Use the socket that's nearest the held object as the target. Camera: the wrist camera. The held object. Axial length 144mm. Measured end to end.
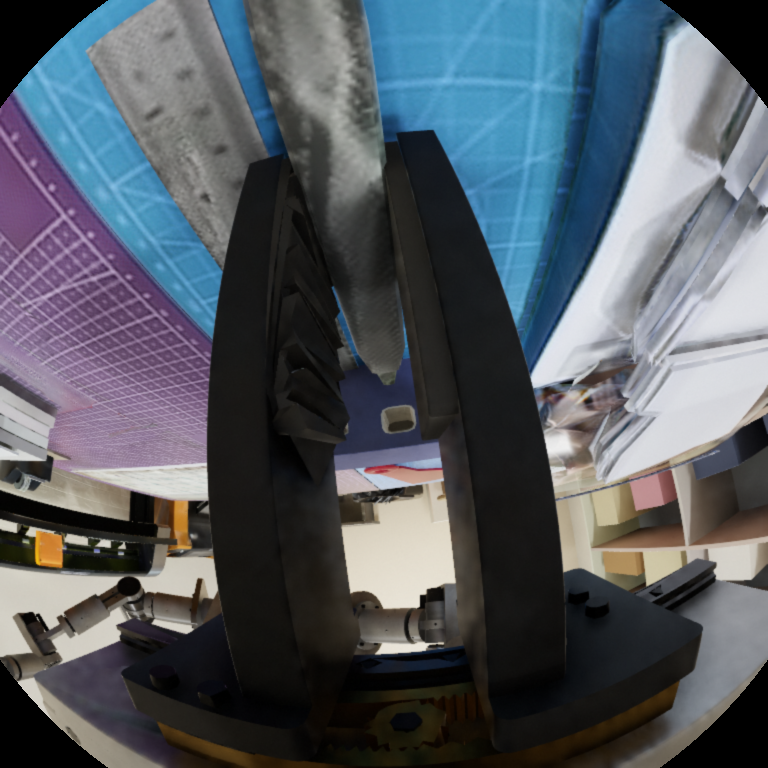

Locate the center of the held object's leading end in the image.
(389, 383)

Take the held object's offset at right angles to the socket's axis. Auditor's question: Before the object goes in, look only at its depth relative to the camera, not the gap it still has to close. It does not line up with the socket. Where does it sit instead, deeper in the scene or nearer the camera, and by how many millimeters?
Deeper in the scene, 8.3 mm

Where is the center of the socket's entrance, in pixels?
(398, 419)

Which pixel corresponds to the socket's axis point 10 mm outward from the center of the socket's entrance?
(395, 410)

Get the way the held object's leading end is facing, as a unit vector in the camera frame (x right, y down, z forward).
[0.11, 0.41, 0.91]

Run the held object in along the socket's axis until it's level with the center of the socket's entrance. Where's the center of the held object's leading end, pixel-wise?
(393, 400)

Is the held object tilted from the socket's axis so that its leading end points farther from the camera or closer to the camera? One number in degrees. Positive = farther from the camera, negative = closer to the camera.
1

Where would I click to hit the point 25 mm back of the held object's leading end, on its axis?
(381, 349)

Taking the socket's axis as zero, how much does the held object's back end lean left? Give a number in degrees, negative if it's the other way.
-1

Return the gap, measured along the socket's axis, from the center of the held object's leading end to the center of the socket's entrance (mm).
16.7
